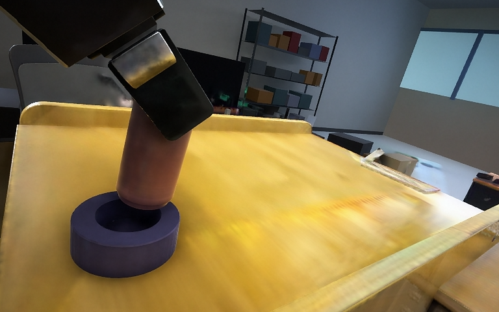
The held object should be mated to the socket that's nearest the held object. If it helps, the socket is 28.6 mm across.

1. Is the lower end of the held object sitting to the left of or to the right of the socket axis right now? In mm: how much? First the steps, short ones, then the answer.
Leading end at (144, 196), socket at (129, 213)
Gap along the axis ≈ 4.2 mm
Pushed straight in, it lands at (143, 203)
Its miss has a component of 12.8 px right
Scale that way ≈ 2.21 px/mm
Offset = 12.8 / 2.21 = 5.8 mm
Answer: 5.8 mm right

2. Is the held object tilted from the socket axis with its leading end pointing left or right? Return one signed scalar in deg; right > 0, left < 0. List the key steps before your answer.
Leading end at (144, 196)
30 mm back along its center line: (157, 141)
If it were straight, that would be at (150, 139)
The difference has a component of 7.7 px right
At about 2.26 px/mm, that's 7.7 / 2.26 = 3.4 mm
Its upper end leans asin(3.4 / 30) = 7° that way, so its leading end points left
Answer: -7

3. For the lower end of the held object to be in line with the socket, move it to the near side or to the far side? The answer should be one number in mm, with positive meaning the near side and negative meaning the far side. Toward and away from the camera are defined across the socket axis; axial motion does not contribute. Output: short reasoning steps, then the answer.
Leading end at (144, 196), socket at (129, 213)
Gap along the axis ≈ 4.2 mm
Pushed straight in, it lands at (143, 203)
Its miss has a component of 10.6 px to the far side
Scale that way ≈ 1.1 px/mm
Offset = 10.6 / 1.1 = 9.6 mm
Answer: 9.6

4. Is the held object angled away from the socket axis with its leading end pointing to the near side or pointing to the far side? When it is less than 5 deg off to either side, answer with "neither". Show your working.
If it were straight, the held object would be seen about 61° from end-on
It's seen about 58° from end-on
Its upper end leans 61 - 58 = 3° to the near side, so its leading end points to the far side
Answer: neither
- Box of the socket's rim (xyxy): [94, 198, 161, 232]
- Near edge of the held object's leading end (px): (143, 210)
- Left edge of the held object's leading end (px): (117, 192)
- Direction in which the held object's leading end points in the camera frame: [-0.33, 0.89, 0.32]
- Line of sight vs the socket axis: 57 deg
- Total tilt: 7 deg
